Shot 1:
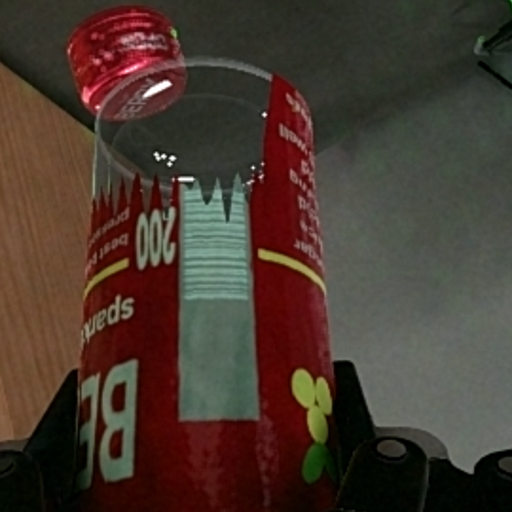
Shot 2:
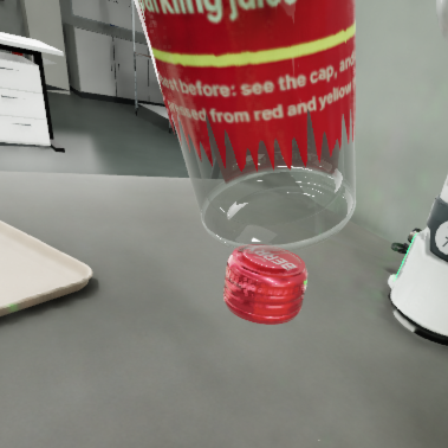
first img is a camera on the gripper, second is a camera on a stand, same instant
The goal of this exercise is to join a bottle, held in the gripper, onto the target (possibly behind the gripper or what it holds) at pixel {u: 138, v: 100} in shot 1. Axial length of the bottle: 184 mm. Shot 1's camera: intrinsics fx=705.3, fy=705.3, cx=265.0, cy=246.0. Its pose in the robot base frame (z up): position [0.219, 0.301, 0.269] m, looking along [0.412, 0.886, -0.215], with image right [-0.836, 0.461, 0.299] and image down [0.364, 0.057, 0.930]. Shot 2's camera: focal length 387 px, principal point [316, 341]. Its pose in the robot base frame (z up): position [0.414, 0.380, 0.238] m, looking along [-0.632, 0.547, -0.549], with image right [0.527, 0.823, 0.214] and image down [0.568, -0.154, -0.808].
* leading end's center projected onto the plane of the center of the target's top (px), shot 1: [193, 87]
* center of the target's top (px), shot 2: [269, 256]
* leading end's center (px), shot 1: [204, 122]
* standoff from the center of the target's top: 10.1 mm
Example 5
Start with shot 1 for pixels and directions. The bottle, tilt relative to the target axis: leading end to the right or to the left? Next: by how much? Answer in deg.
14° right
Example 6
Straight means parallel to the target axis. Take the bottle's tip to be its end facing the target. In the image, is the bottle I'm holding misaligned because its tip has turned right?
Yes
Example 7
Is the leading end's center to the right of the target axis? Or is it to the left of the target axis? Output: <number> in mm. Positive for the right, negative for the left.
14.3
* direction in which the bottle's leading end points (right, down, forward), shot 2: [0.06, 0.66, 0.75]
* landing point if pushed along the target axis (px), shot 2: [275, 242]
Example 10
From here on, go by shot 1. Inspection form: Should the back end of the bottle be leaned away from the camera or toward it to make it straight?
The back end should be leaned 17° away from the camera.
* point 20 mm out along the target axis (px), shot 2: [279, 196]
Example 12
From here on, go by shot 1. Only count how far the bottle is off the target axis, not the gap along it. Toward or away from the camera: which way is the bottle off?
Away from the camera
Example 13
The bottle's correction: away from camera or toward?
Toward the camera.
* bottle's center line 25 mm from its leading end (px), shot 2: [269, 141]
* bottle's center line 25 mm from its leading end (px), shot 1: [205, 204]
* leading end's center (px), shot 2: [280, 215]
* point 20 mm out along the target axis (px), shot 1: [159, 171]
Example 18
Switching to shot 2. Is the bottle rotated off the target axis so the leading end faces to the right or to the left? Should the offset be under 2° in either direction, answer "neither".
right
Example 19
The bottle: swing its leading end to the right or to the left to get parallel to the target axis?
left
